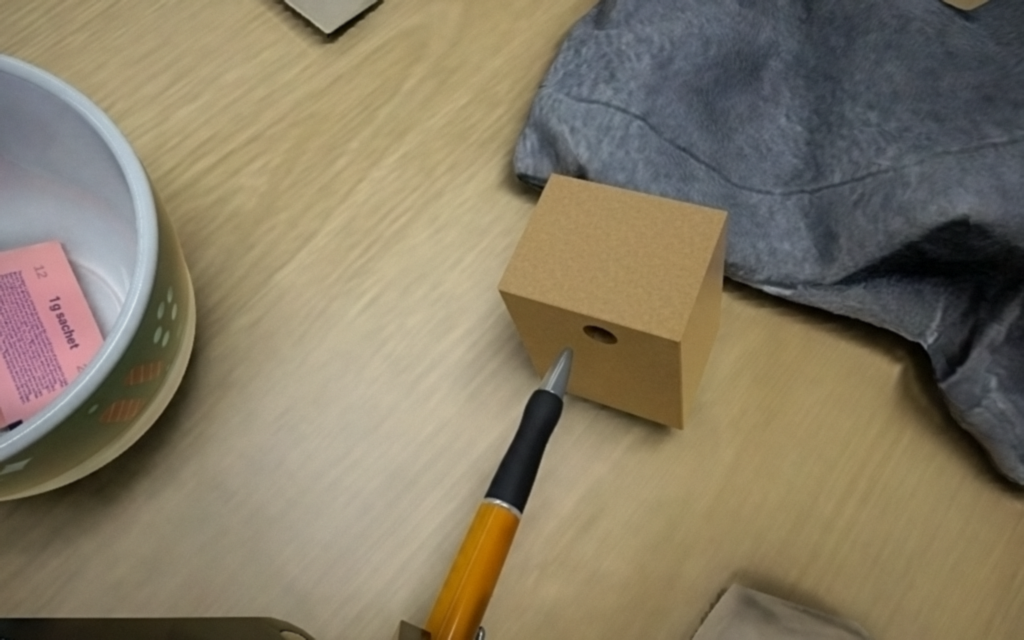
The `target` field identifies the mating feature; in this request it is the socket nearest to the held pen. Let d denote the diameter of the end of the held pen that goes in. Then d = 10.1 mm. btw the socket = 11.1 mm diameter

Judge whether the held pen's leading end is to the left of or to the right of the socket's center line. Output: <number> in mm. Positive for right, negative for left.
-6.8
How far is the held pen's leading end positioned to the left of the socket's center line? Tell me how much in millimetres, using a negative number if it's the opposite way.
+6.8
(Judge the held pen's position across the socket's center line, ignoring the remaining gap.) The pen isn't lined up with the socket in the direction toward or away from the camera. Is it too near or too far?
Too near
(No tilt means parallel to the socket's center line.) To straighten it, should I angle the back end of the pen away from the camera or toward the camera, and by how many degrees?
Away from the camera, 11 degrees
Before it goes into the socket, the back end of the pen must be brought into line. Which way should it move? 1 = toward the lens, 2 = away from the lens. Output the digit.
2
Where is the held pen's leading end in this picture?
(569, 349)
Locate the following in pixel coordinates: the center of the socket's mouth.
(600, 334)
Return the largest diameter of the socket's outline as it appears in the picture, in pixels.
37 px
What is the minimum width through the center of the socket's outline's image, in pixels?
14 px
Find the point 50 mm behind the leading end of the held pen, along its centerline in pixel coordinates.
(505, 501)
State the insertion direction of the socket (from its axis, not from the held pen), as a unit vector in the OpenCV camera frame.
[0.40, -0.85, 0.34]
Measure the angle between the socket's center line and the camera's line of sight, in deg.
68°
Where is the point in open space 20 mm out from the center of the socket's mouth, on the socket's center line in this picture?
(575, 394)
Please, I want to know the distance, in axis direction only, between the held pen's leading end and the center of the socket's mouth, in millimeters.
8.7 mm
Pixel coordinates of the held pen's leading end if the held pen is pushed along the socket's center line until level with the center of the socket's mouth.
(580, 324)
